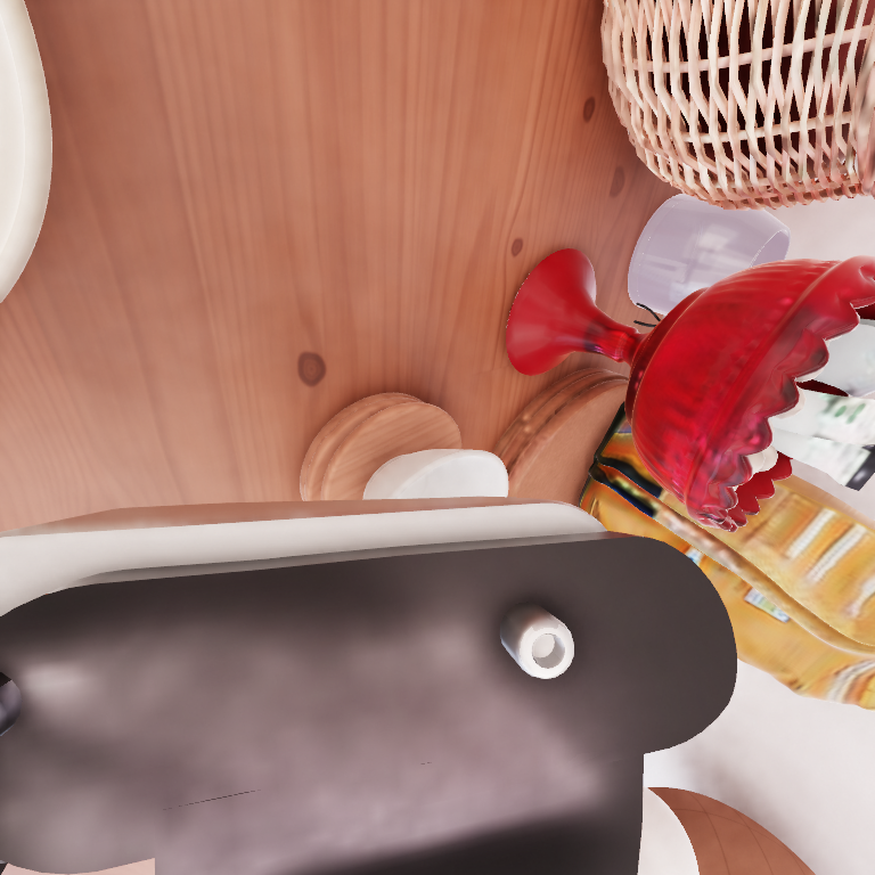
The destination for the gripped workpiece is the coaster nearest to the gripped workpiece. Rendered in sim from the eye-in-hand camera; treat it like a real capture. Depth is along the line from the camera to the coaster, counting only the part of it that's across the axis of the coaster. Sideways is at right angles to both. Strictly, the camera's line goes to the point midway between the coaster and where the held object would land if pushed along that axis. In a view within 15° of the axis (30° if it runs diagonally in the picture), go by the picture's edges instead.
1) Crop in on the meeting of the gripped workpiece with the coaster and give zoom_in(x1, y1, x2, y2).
zoom_in(250, 260, 600, 610)
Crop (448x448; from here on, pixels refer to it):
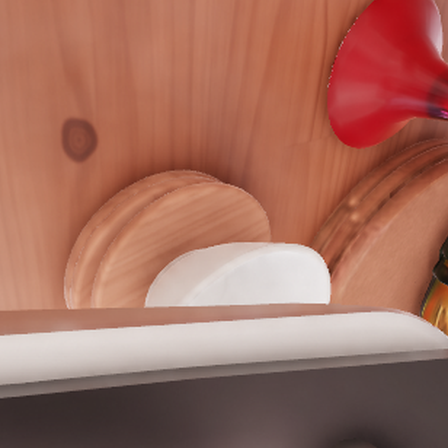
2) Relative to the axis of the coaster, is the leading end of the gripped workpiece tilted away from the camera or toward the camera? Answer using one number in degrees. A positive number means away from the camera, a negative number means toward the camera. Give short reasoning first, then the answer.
If it were straight, the gripped workpiece would be seen about 50° from end-on
It's seen about 51° from end-on
Its back end leans 51 - 50 = 1° away from the camera, so its leading end points toward the camera
So: -1
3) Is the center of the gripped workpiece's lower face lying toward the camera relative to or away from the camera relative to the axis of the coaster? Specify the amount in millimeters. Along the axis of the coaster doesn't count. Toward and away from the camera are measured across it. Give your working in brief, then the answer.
Leading end at x=188, y=290, coaster at x=192, y=280
Gap along the axis ≈ 8.1 mm
Pushed straight on, it lands at x=177, y=279
Its miss has a component of 10.7 px toward the camera
Scale that way ≈ 1.55 px/mm
Offset = 10.7 / 1.55 = 6.9 mm
So: toward, 6.9 mm
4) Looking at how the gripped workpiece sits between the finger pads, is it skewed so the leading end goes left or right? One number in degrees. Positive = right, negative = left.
-27
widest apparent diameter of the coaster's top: 207 px
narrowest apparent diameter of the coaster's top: 135 px
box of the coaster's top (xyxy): [97, 187, 272, 363]
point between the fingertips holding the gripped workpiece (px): x=140, y=378
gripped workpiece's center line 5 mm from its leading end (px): x=194, y=297
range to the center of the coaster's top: 23.9 cm
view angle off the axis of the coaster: 49°
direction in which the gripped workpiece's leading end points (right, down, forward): [-0.60, -0.49, 0.64]
